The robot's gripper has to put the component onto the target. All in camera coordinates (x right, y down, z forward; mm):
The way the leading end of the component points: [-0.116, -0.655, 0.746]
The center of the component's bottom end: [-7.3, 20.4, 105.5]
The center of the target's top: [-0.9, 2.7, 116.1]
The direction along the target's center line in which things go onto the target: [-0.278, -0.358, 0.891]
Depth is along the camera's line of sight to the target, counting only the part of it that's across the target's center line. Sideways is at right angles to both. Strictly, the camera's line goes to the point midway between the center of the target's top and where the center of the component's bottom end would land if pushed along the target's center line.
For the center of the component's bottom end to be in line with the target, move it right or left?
Right

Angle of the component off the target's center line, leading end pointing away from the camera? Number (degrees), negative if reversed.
-14

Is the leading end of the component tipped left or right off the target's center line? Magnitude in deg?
Right, 16 degrees

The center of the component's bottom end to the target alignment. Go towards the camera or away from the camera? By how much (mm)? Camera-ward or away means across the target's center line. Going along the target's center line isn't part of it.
Towards, 7 mm
